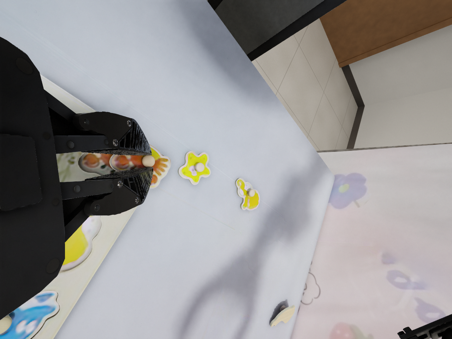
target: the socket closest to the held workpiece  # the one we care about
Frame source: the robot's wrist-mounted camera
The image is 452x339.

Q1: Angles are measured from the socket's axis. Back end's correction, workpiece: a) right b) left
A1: b
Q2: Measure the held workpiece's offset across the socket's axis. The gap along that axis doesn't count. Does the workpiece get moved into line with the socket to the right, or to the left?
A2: left
